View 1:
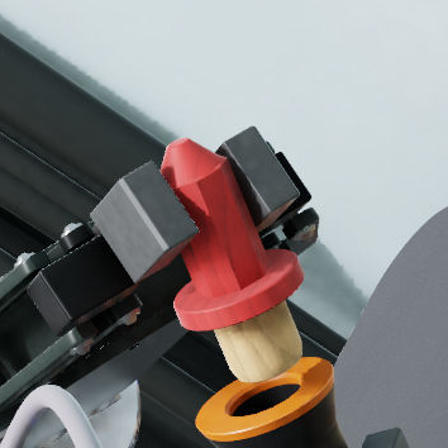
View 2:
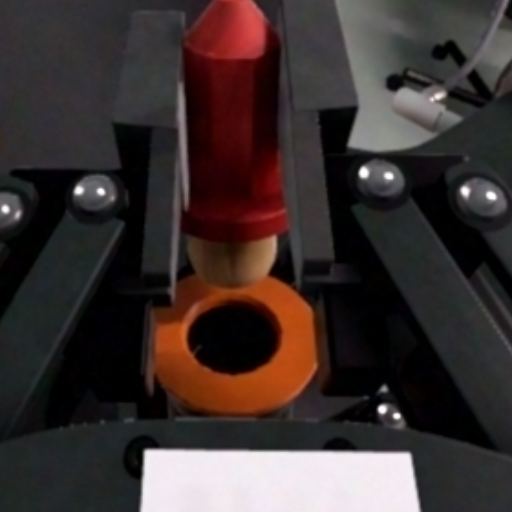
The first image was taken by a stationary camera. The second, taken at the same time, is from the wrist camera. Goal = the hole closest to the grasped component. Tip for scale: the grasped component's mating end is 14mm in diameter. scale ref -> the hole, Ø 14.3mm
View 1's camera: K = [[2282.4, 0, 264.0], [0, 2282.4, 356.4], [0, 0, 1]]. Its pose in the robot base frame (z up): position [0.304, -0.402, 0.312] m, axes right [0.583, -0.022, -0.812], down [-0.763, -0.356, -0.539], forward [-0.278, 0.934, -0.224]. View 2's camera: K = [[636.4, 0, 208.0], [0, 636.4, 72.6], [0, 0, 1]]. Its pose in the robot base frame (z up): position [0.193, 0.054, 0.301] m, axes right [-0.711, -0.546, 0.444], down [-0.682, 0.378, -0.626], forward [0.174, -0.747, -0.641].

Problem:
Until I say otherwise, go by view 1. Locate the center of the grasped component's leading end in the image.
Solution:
(270, 366)
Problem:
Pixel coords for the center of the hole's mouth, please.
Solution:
(263, 394)
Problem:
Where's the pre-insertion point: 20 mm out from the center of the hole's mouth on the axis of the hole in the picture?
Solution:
(222, 300)
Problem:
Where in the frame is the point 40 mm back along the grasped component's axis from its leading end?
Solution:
(189, 169)
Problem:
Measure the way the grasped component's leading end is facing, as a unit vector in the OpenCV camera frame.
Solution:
[0.36, 0.87, 0.35]
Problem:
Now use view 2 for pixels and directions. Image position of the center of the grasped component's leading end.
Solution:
(231, 261)
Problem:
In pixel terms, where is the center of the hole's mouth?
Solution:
(231, 331)
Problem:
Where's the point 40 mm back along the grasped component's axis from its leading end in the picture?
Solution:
(232, 34)
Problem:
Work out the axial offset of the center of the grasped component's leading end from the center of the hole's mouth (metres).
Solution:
0.007 m
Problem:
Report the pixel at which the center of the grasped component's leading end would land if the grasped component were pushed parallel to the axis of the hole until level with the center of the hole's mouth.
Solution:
(230, 294)
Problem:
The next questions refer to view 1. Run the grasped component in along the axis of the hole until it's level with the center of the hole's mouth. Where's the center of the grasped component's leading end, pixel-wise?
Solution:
(285, 399)
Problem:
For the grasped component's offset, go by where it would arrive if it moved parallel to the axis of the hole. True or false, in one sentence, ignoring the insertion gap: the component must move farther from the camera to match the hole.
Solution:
True, it must move farther from the camera.
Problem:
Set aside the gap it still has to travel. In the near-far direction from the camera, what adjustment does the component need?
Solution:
Move it farther from the camera.
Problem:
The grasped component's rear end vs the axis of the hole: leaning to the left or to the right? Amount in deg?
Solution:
Right, 1.1°
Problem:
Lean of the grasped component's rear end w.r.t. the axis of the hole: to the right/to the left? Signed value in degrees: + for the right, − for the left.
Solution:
1.1
